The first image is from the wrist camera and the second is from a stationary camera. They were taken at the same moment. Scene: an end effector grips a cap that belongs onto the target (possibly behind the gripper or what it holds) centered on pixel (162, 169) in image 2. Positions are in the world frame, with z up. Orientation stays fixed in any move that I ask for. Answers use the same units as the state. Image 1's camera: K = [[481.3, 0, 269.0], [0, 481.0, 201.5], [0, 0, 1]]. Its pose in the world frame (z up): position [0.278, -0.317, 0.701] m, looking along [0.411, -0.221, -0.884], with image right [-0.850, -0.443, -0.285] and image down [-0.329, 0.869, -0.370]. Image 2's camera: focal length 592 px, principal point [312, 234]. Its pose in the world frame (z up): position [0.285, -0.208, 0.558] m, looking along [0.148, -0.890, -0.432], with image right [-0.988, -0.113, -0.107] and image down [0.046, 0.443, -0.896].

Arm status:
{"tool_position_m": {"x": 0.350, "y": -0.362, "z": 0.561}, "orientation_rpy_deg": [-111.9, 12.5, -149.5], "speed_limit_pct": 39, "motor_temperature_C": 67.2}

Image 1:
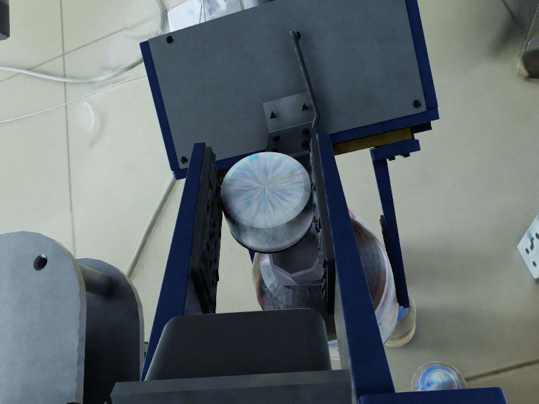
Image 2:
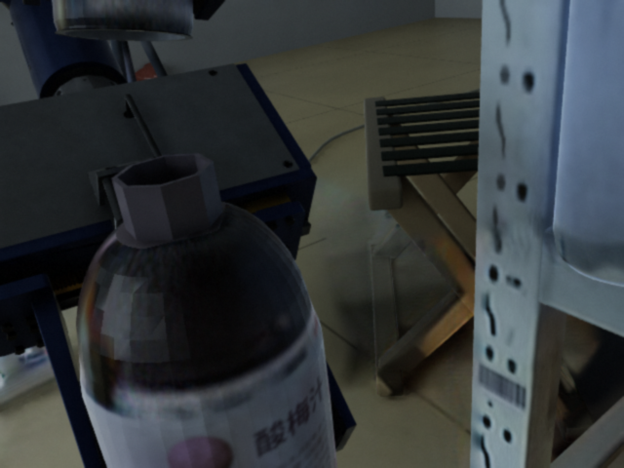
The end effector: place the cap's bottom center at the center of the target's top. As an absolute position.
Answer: {"x": 0.348, "y": -0.360, "z": 0.527}
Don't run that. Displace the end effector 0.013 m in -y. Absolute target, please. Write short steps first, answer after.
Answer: Now at {"x": 0.350, "y": -0.362, "z": 0.561}
Move by {"x": 0.000, "y": -0.013, "z": 0.000}
x: 0.350 + 0.000 = 0.350
y: -0.362 - 0.013 = -0.375
z: 0.561 + 0.000 = 0.561
=> {"x": 0.350, "y": -0.375, "z": 0.561}
